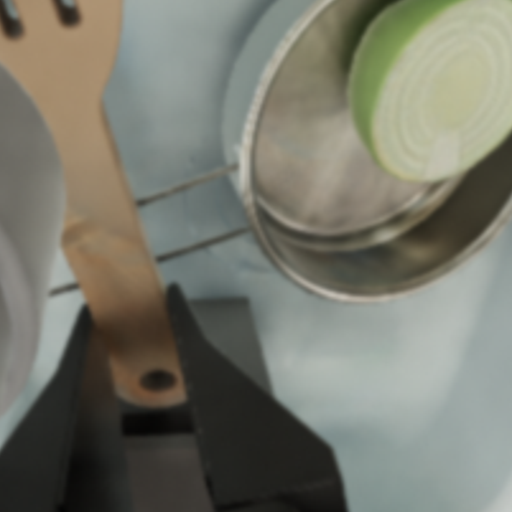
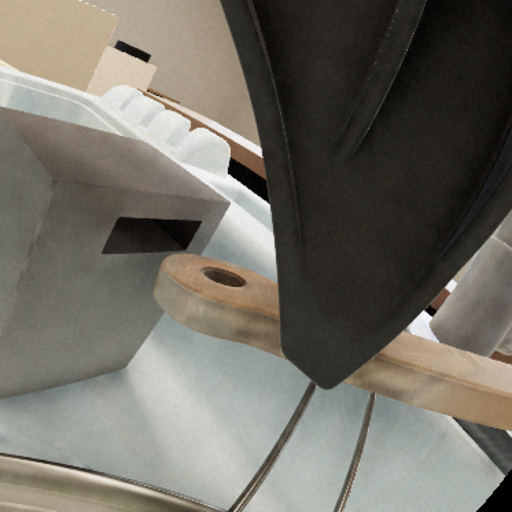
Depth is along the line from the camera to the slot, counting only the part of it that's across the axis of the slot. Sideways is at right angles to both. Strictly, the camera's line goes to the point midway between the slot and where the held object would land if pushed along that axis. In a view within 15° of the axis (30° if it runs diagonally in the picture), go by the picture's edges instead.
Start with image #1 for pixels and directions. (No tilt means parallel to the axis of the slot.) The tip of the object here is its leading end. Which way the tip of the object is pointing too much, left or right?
It points too much to the right.
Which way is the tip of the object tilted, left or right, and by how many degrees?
Right, 12.7 degrees
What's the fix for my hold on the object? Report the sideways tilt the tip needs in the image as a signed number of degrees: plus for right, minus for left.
-12.7°
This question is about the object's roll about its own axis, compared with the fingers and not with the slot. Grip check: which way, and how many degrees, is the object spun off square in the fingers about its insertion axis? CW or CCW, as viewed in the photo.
CW 2.9°
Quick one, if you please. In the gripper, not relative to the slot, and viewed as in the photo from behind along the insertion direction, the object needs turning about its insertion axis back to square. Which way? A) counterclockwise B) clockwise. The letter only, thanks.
A
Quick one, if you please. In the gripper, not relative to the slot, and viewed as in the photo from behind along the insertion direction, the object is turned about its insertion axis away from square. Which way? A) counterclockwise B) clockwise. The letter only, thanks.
B
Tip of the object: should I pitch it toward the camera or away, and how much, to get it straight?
Toward, 16.3°
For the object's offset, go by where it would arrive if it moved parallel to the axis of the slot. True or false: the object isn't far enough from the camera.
False
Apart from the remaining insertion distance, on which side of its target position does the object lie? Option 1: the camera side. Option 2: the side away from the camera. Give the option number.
2
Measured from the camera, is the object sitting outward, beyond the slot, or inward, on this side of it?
Outward
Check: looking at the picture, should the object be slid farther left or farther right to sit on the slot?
Farther right
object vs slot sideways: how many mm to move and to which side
1.1 mm, right
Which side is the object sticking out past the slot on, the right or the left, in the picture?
left
